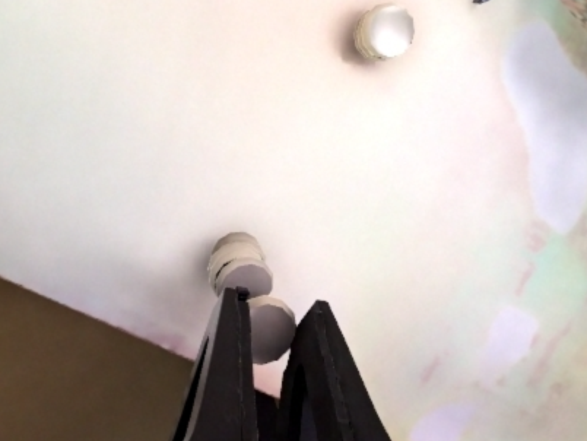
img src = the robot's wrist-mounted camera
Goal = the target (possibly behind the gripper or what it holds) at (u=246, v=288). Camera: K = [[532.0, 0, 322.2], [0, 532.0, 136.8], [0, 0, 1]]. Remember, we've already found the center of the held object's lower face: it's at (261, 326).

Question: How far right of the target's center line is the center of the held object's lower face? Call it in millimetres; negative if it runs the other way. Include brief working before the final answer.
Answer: Leading end at (261, 326), target at (246, 288)
Gap along the axis ≈ 18.4 mm
Pushed straight on, it lands at (247, 287)
Its miss has a component of 0.8 px right
Scale that way ≈ 3.72 px/mm
Offset = 0.8 / 3.72 = 0.2 mm
Answer: 0.2

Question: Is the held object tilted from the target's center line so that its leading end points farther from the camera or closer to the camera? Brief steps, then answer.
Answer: If it were straight, the held object would be seen about 37° from end-on
It's seen about 24° from end-on
Its rear end leans 37 - 24 = 13° closer to the camera, so its leading end points farther from the camera
Answer: Farther

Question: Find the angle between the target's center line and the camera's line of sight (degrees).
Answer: 33°
